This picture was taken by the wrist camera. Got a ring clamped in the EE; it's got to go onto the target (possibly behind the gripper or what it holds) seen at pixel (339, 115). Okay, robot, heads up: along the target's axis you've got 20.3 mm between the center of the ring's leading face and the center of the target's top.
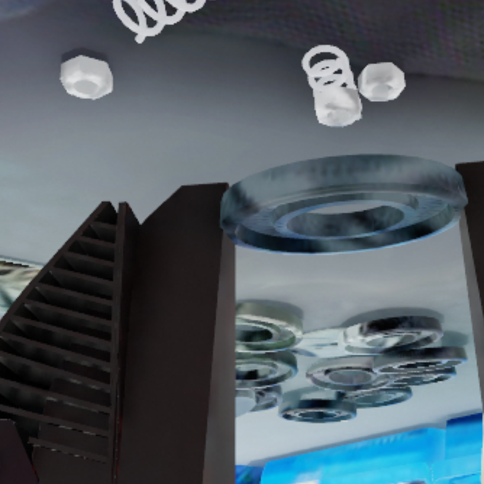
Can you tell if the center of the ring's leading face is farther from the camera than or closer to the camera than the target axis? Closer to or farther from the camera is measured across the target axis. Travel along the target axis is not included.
closer

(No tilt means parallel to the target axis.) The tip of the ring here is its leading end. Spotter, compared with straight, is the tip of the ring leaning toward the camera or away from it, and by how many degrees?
Toward the camera, 10°
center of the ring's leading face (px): (343, 197)
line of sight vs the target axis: 57 degrees
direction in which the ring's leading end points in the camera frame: [-0.10, -0.96, 0.25]
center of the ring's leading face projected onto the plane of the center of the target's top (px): (336, 109)
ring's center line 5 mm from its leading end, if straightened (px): (345, 220)
